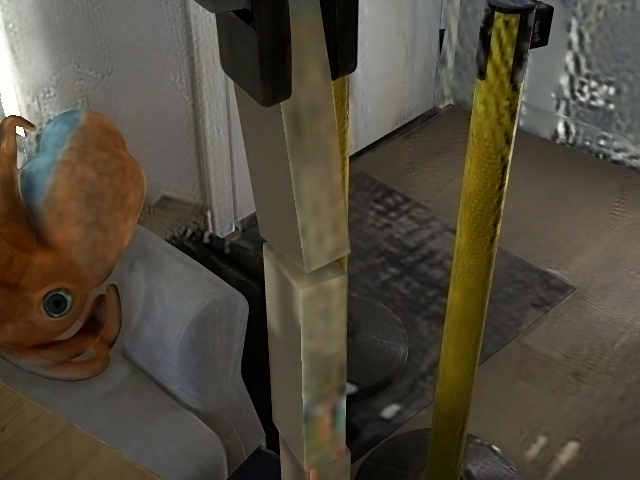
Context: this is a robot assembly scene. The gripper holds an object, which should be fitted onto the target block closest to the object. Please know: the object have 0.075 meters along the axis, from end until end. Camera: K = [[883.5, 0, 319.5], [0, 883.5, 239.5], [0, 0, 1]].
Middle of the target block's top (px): [304, 257]
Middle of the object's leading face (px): [304, 244]
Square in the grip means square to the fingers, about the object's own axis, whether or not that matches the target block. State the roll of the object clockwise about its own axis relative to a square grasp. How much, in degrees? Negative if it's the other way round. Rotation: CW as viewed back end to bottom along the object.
+1.0
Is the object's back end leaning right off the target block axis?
No
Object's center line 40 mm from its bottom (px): [287, 116]
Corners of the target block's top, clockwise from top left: [261, 242], [307, 227], [349, 273], [300, 290]
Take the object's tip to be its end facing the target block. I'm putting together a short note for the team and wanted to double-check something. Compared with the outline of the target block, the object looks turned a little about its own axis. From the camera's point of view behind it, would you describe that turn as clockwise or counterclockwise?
Counterclockwise
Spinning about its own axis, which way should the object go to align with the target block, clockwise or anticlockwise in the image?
It should go clockwise.
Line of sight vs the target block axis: 52.9°
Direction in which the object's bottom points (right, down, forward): [0.10, 0.82, 0.56]
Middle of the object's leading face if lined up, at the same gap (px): [304, 244]
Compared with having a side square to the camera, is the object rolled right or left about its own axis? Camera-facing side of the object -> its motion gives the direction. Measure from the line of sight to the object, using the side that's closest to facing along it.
Right
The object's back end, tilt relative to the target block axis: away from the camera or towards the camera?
Away
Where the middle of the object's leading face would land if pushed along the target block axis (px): [304, 257]
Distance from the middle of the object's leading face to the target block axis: 0 mm
